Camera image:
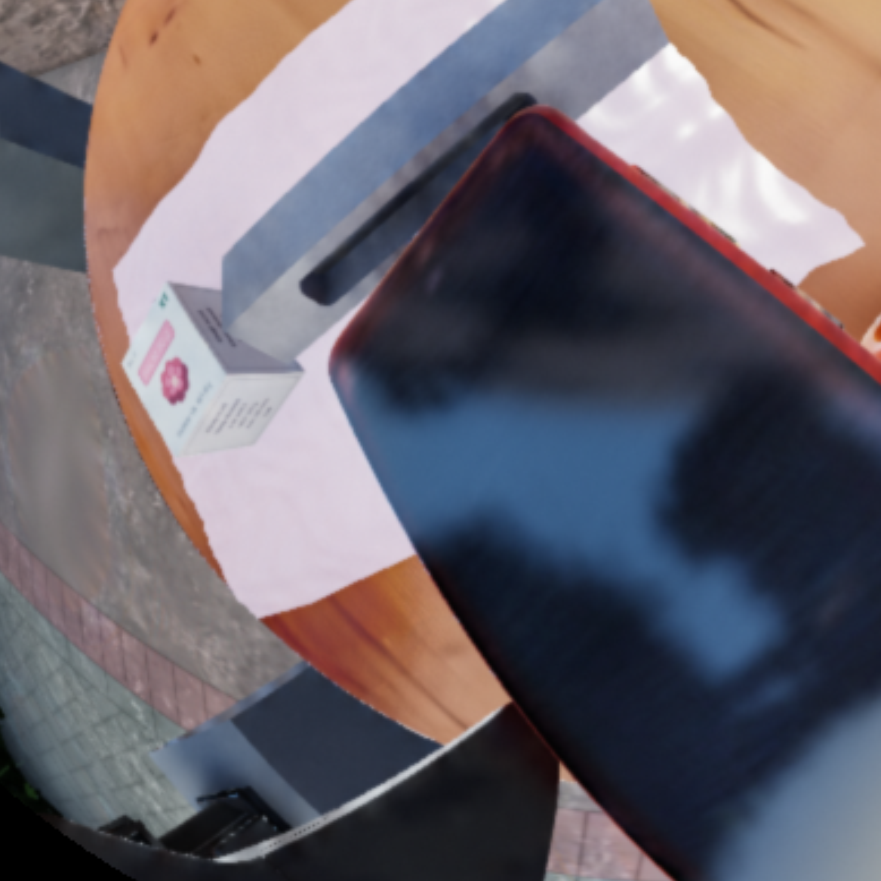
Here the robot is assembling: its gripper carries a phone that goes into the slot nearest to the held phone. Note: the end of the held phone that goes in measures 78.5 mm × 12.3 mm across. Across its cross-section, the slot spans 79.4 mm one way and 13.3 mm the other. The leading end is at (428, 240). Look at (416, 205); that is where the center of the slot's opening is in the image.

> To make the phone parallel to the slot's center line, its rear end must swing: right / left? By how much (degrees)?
left, 8°
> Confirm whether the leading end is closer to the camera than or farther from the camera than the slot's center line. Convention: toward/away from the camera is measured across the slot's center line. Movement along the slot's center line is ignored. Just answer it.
closer
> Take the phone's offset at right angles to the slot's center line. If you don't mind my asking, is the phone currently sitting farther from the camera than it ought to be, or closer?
closer
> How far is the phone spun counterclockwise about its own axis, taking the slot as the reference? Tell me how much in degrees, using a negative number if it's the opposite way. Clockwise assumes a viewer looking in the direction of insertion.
9
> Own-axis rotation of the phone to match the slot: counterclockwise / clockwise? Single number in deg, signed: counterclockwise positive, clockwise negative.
-9
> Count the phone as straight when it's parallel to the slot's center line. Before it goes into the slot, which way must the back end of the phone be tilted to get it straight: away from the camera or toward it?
The back end must be tilted 3° toward the camera.
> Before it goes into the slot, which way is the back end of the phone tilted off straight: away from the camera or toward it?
The back end is tilted 3° away from the camera.
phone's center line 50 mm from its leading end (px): (561, 414)
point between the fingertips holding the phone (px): (714, 607)
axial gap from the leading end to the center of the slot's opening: 20.1 mm
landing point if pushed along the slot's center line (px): (406, 190)
